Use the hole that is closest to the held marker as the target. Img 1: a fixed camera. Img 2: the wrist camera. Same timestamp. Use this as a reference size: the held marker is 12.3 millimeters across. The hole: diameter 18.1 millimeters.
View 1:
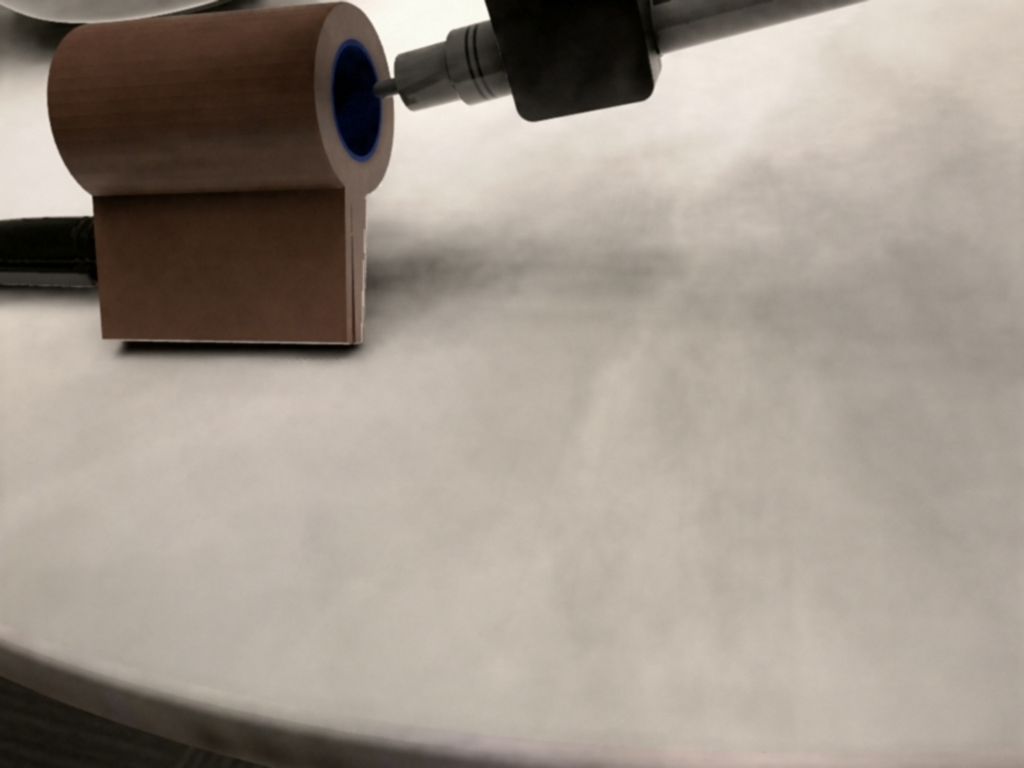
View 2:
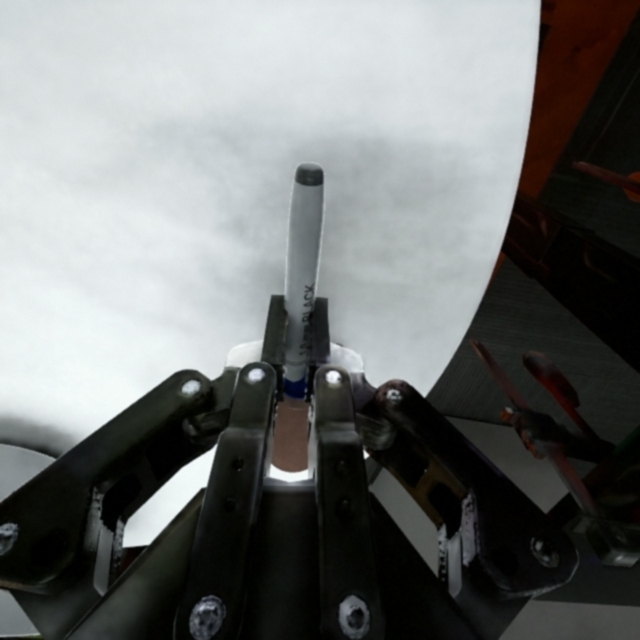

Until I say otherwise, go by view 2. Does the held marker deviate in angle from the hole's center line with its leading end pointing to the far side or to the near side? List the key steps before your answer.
Leading end at [293, 381]
50 mm back along its center line: [299, 304]
If it were straight, that would be at [301, 290]
The difference has a component of 12.1 px to the near side
At about 1.32 px/mm, that's 12.1 / 1.32 = 9.2 mm
Its back end leans asin(9.2 / 50) = 11° that way, so its leading end points to the far side
Answer: far side

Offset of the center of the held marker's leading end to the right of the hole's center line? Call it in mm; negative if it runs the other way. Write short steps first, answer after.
Leading end at [293, 381], hole at [299, 383]
Gap along the axis ≈ 1.9 mm
Pushed straight in, it lands at [293, 383]
Its miss has a component of 6.2 px left
Scale that way ≈ 2.07 px/mm
Offset = 6.2 / 2.07 = 3.0 mm
Answer: -3.0

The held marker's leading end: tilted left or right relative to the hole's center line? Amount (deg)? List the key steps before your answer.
Leading end at [293, 381]
50 mm back along its center line: [299, 304]
If it were straight, that would be at [301, 290]
The difference has a component of 0.6 px left
At about 2.56 px/mm, that's 0.6 / 2.56 = 0.2 mm
Its back end leans asin(0.2 / 50) = 0° that way
Answer: 0 degrees

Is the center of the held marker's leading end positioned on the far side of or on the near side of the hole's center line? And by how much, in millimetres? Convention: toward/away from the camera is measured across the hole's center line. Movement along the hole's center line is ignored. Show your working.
View 2: leading end at [293, 381], hole at [299, 383]
View 1: leading end at [373, 92], hole at [357, 101]
Let g be the gap along the axis, d the offset away from view 2's camera, and s the offset to the right in view 2
s ≈ -3.0 mm
In view 2 it looks 1.1 mm out along the axis: 0.71 g + 0.7 d + 0.01 s = 1.1
In view 1 it looks -1.4 mm across the axis (down is positive): 0.94 d + 0.35 s = -1.4
Solving: g = 2.0 mm, d = -0.4 mm
Answer: 0.4 mm to the near side
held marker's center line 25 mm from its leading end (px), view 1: [508, 55]
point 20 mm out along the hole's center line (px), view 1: [470, 94]
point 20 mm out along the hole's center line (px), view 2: [302, 352]
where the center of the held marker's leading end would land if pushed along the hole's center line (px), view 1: [363, 92]
